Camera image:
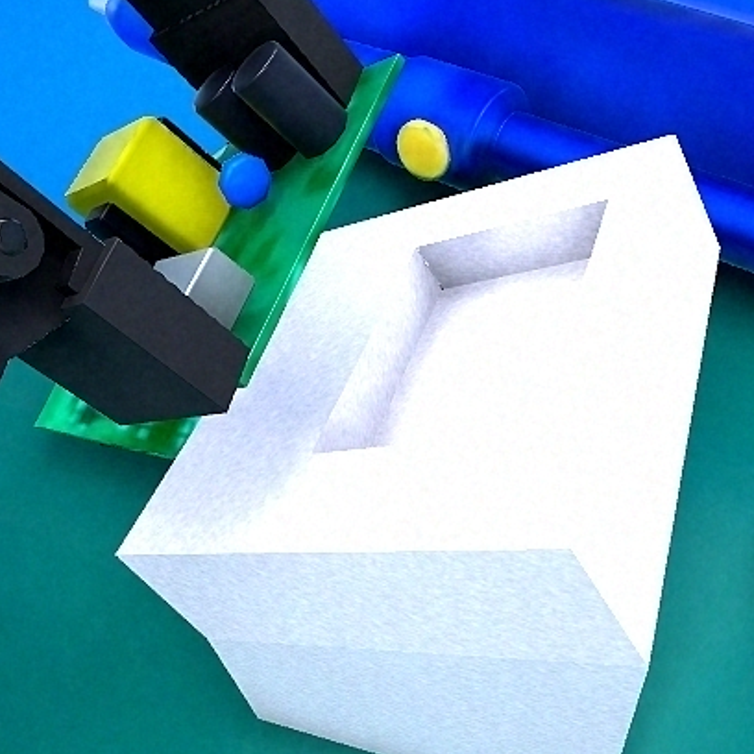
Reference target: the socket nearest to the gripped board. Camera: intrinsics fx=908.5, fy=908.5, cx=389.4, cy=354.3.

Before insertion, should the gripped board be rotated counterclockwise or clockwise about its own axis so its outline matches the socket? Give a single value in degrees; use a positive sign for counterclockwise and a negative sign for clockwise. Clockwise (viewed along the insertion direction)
11
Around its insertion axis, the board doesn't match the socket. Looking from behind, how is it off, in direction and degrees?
Clockwise by 11°
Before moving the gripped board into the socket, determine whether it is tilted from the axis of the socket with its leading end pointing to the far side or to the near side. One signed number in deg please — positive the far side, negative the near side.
4
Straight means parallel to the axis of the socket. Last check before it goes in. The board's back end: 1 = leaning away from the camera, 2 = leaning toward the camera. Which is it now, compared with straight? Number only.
2
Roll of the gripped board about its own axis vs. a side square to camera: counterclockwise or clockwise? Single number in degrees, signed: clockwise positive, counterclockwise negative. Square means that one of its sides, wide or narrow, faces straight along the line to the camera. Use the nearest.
-28
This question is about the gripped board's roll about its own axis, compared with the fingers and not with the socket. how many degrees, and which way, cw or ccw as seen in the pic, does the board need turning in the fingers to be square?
9° ccw
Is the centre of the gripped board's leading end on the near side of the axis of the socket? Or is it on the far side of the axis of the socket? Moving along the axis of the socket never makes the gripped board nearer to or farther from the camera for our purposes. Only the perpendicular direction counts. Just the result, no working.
near side
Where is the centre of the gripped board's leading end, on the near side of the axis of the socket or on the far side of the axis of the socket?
near side
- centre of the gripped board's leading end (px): x=247, y=233
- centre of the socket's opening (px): x=464, y=322
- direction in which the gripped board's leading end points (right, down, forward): [0.64, 0.53, 0.55]
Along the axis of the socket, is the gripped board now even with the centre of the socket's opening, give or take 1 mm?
no
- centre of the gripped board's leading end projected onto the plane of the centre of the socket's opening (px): x=375, y=407
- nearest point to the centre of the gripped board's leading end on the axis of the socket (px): x=353, y=142
